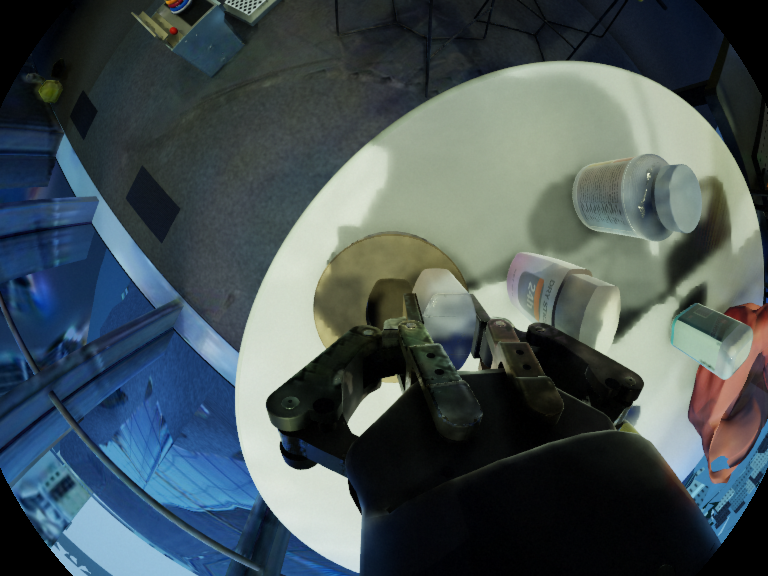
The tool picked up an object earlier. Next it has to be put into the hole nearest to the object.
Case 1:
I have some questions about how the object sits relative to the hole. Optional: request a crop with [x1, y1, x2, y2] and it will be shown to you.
[310, 180, 540, 410]
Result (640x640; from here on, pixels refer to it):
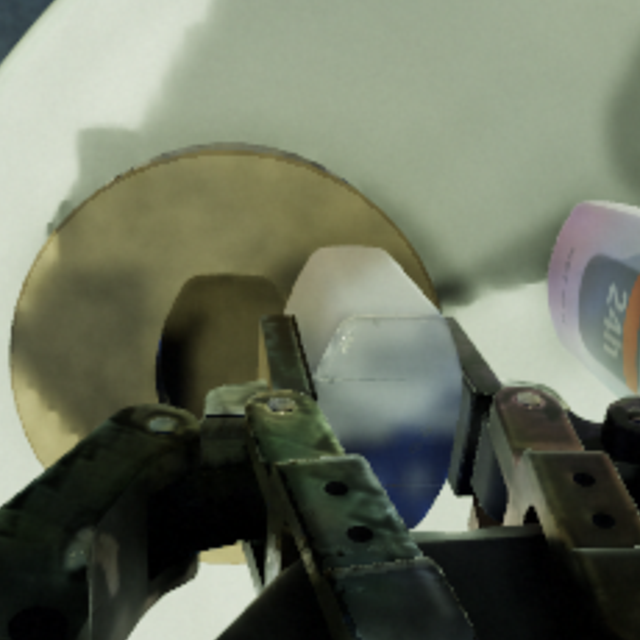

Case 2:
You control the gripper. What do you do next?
Swing the object's rear end 2° to the left and 7° nearer to the camera, pivoting on its leading end. Shift the object 27 mm to the left and 5 mm further from the camera. Then guide it straight in.
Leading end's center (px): (343, 342)
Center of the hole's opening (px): (227, 376)
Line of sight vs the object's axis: 26°
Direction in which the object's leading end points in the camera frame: [-0.02, -0.35, 0.94]
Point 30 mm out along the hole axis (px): (225, 428)
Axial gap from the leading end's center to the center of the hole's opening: 5 mm
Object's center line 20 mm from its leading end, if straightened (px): (356, 372)
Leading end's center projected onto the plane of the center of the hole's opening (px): (341, 336)
